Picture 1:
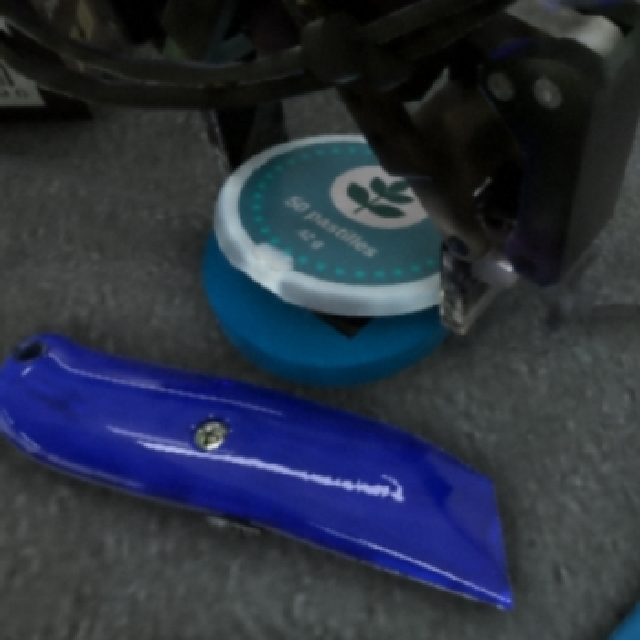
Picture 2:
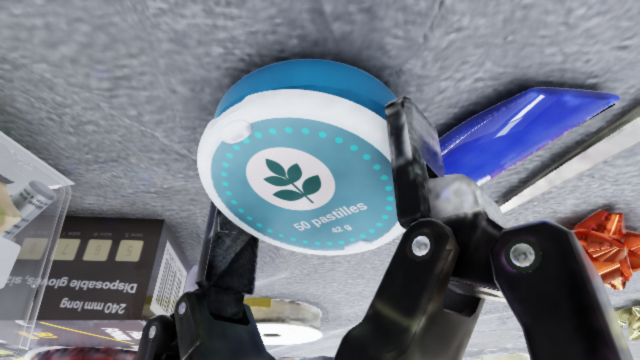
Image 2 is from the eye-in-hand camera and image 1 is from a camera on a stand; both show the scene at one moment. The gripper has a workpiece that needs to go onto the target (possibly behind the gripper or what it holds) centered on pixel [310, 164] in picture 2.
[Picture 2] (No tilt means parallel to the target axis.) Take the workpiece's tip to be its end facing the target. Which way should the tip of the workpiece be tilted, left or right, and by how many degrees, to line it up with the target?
Left, 10 degrees

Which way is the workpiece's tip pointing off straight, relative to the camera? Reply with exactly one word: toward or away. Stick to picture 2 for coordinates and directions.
away

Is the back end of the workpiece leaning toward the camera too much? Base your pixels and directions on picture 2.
Yes

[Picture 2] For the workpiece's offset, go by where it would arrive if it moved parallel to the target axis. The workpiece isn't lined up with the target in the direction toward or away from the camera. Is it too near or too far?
Too near

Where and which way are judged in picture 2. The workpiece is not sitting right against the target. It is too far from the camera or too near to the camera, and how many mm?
Too near to the camera, by 6.1 mm.
